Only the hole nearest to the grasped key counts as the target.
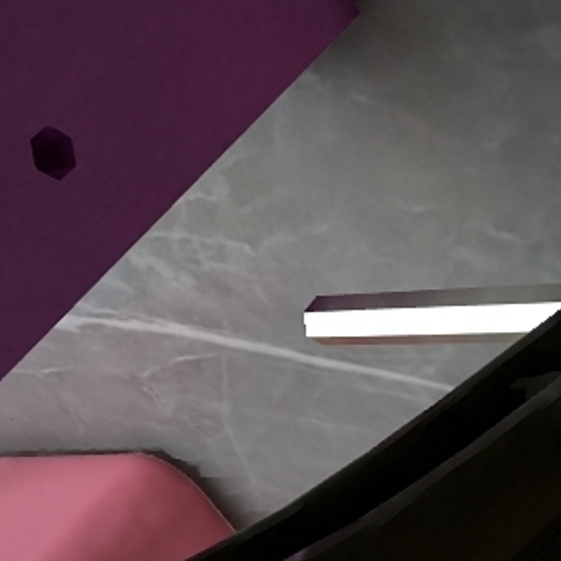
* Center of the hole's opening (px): [53, 153]
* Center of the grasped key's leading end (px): [315, 320]
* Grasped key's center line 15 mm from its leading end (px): [449, 318]
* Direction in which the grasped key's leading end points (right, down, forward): [-0.75, 0.01, 0.66]
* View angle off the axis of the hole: 35°
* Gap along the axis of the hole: 36.2 mm
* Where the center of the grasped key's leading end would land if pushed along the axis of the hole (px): [81, 329]
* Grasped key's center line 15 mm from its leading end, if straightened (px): [448, 315]
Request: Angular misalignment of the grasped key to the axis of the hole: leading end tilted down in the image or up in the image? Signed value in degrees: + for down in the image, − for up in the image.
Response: -1
